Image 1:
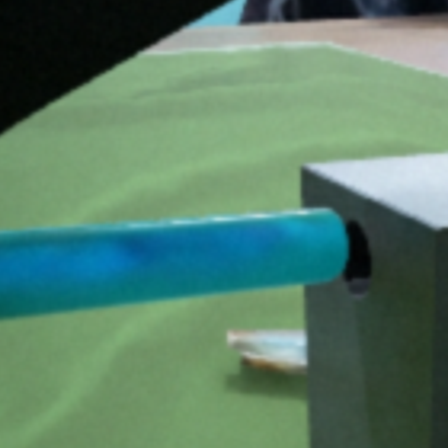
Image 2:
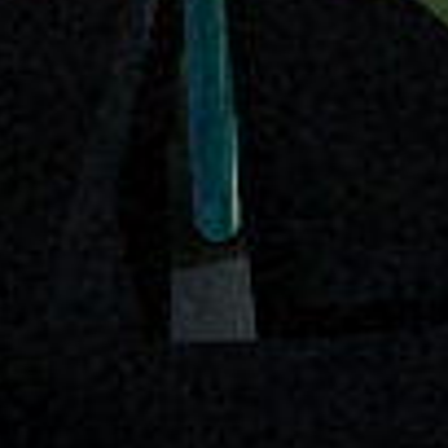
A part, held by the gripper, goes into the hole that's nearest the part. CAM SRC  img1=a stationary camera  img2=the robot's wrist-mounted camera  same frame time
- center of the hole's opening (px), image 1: (355, 259)
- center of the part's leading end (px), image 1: (336, 243)
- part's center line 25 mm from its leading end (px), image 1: (90, 267)
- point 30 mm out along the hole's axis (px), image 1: (66, 301)
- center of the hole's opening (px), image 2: (219, 231)
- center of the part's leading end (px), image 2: (217, 228)
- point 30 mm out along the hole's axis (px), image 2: (210, 70)
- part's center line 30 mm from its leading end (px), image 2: (209, 65)
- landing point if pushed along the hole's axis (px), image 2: (218, 241)
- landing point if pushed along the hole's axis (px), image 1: (359, 240)
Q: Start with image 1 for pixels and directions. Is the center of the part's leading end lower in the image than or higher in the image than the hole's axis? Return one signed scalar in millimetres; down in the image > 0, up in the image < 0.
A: -2.0
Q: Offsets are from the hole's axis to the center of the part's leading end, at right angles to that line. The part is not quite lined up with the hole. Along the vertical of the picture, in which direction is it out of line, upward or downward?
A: Upward
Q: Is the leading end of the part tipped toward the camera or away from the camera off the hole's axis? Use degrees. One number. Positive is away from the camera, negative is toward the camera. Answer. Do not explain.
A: 1
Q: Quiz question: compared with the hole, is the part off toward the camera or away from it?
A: Toward it
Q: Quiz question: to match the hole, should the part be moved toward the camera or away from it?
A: Away from it
